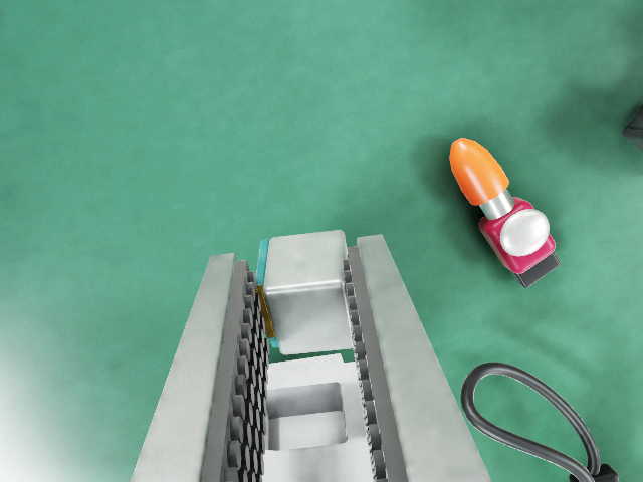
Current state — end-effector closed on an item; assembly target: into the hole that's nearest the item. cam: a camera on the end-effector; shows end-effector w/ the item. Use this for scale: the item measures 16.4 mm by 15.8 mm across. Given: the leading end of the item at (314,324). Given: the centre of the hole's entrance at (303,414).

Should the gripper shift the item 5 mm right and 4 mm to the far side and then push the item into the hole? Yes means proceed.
No. That move goes the wrong way. Swing the item's back end 4° right and 4° to the far side, pivoting on its leading end. Turn it 5° counterclockwise, as seen from its back end. Shift the item 5 mm left and 4 mm to the far side. Then push it straight in.
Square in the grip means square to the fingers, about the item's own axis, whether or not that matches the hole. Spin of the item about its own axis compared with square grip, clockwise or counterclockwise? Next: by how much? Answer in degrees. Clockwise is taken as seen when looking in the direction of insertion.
Clockwise, 5°
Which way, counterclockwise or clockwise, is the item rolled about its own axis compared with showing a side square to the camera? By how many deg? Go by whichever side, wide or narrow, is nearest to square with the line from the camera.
Clockwise, 10°
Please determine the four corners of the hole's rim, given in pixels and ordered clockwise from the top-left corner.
(262,390), (340,381), (348,442), (262,452)
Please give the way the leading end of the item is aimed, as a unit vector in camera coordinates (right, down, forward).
[0.15, 0.78, 0.60]
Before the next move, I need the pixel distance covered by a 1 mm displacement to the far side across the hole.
3.4
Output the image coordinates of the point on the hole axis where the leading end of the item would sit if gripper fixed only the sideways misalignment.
(288,315)
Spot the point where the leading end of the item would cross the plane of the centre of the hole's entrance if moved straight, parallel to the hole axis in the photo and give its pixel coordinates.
(326,425)
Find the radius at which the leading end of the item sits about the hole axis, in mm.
6 mm
